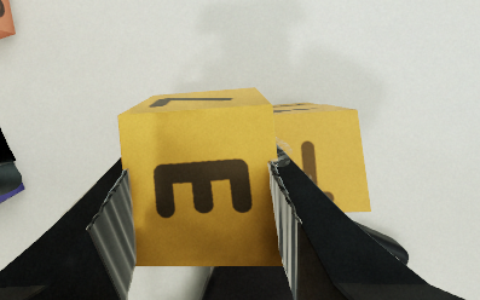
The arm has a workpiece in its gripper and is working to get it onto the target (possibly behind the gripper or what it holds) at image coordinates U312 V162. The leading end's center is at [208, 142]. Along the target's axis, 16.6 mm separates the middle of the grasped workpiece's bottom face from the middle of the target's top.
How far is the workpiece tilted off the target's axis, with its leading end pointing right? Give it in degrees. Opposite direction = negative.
-0.3
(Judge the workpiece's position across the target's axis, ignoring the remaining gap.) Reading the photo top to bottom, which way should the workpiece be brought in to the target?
Toward the bottom
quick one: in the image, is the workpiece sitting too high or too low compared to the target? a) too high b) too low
a
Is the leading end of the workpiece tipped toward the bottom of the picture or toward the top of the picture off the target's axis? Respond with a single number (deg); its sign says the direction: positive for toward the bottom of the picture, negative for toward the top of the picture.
-6.0
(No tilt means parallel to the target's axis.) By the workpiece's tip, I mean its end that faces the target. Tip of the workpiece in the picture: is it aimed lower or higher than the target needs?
higher
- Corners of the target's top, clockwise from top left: [257, 115], [358, 109], [372, 212], [267, 214]
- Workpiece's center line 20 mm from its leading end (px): [205, 156]
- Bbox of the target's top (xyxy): [257, 109, 372, 214]
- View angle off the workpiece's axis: 16.5°
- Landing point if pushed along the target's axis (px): [209, 137]
